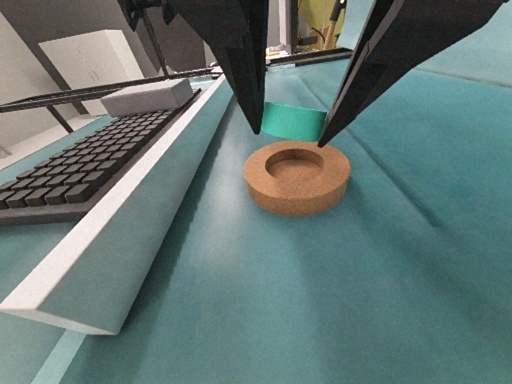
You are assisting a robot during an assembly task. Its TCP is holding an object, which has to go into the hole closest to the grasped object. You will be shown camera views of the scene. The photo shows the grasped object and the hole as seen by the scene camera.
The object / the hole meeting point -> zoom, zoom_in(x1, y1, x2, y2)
zoom_in(210, 80, 330, 200)
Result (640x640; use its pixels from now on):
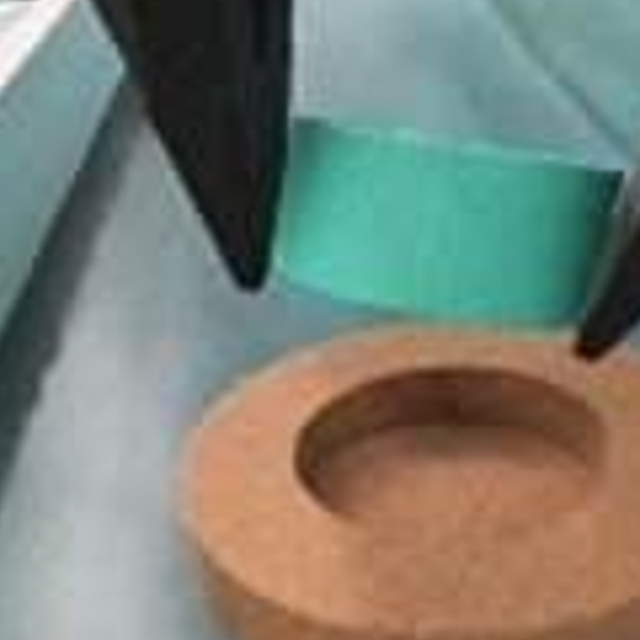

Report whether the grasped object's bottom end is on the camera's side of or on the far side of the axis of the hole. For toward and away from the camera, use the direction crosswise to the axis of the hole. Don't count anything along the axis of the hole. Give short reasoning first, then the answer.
Bottom at [423, 291], hole at [447, 442]
Gap along the axis ≈ 21.4 mm
Pushed straight in, it lands at [424, 423]
Its miss has a component of 19.7 px away from the camera
Scale that way ≈ 3.62 px/mm
Offset = 19.7 / 3.62 = 5.4 mm
Final answer: Far side

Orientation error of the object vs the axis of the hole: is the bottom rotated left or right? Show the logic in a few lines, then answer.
Bottom at [423, 291]
10 mm back along its center line: [440, 215]
If it were straight, that would be at [422, 219]
The difference has a component of 18.1 px right
At about 7.69 px/mm, that's 18.1 / 7.69 = 2.4 mm
Its top leans asin(2.4 / 10) = 14° that way, so its bottom points left
Final answer: Left

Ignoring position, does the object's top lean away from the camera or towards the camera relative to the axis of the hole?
Away

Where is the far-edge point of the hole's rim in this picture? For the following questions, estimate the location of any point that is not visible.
[446, 365]

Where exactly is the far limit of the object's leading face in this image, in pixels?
[415, 270]

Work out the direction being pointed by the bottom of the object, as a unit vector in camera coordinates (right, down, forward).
[-0.15, 0.87, 0.46]

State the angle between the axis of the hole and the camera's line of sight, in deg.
57
